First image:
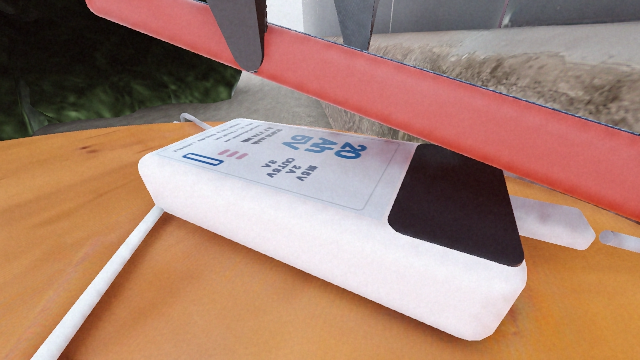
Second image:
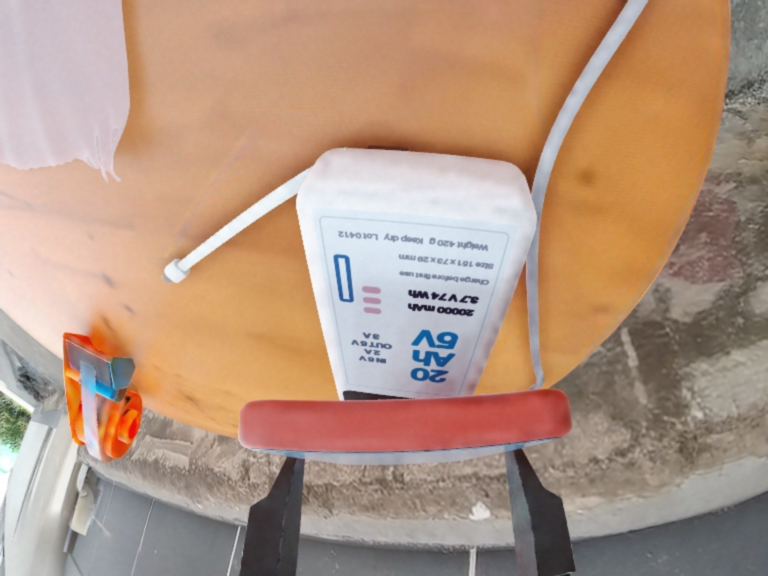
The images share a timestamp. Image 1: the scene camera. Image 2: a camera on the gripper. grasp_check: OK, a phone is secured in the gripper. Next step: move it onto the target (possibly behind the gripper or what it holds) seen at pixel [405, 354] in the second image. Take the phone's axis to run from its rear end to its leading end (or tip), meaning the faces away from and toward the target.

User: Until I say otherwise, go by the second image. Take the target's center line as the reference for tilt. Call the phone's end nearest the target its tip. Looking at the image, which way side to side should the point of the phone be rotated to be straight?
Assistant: Right
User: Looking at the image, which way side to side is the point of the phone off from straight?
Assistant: Left
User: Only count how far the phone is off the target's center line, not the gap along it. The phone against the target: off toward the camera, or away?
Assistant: away
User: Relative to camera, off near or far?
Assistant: Far
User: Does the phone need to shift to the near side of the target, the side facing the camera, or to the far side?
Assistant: near
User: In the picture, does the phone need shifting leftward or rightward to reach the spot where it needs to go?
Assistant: It needs shifting leftward.
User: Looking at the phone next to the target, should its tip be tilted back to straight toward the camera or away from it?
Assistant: Its tip should be tilted back away from the camera.
